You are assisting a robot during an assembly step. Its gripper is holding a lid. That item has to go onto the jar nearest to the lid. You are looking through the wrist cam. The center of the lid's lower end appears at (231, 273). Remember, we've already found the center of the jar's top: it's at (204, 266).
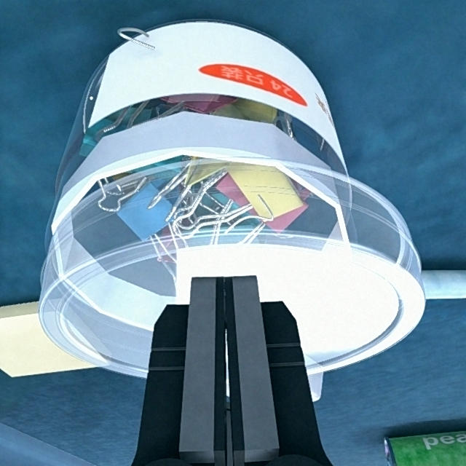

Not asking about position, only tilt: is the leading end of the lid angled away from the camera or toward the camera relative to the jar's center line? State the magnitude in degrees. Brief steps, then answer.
Leading end at (231, 273)
10 mm back along its center line: (232, 304)
If it were straight, that would be at (232, 301)
The difference has a component of 2.5 px away from the camera
At about 1.91 px/mm, that's 2.5 / 1.91 = 1.3 mm
Its rear end leans asin(1.3 / 10) = 7° that way, so its leading end points toward the camera
So: 7 degrees toward
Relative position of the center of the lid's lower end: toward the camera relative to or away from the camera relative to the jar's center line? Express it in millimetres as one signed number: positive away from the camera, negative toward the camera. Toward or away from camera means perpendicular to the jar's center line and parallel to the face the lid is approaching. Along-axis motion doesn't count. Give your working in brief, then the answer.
Leading end at (231, 273), jar at (204, 266)
Gap along the axis ≈ 7.4 mm
Pushed straight on, it lands at (230, 253)
Its miss has a component of 12.4 px toward the camera
Scale that way ≈ 1.96 px/mm
Offset = 12.4 / 1.96 = 6.3 mm
So: -6.3
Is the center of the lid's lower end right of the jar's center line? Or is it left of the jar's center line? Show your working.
Leading end at (231, 273), jar at (204, 266)
Gap along the axis ≈ 7.4 mm
Pushed straight on, it lands at (230, 253)
Its miss has a component of 26.7 px right
Scale that way ≈ 3.21 px/mm
Offset = 26.7 / 3.21 = 8.3 mm
So: Right
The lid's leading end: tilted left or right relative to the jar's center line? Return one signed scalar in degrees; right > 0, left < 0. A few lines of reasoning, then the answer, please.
Leading end at (231, 273)
10 mm back along its center line: (232, 304)
If it were straight, that would be at (232, 301)
The difference has a component of 0.2 px right
At about 3.54 px/mm, that's 0.2 / 3.54 = 0.1 mm
Its rear end leans asin(0.1 / 10) = 1° that way, so its leading end points left
So: -1
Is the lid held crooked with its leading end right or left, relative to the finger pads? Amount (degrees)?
Can't tell exactly from this view: probably between 33 degrees left and 54 degrees right. I'd look again from closer, or from another side.
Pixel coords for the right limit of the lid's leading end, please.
(399, 270)
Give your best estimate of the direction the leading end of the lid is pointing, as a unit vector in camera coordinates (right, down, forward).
[-0.03, -0.83, 0.55]
